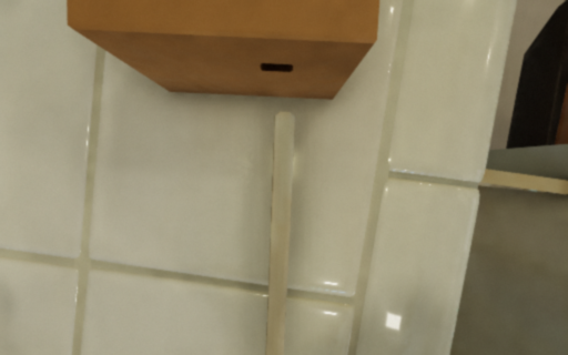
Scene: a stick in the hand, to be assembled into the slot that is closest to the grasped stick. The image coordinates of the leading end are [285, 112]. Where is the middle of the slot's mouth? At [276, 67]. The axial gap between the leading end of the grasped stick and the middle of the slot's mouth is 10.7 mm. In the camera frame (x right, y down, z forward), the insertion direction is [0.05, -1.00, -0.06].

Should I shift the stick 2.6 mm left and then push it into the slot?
No. Swing the stick's back end 5 degrees closer to the camera, pivoting on its leading end. Roll it 6 degrees counterclockwise, as seen from its back end. Then make that move, and guide it straight in.
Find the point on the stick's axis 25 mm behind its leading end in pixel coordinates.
[280, 208]
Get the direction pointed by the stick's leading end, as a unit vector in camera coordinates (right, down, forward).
[0.05, -0.99, -0.14]
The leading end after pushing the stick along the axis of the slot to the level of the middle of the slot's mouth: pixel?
[287, 68]
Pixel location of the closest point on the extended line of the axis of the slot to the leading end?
[274, 111]
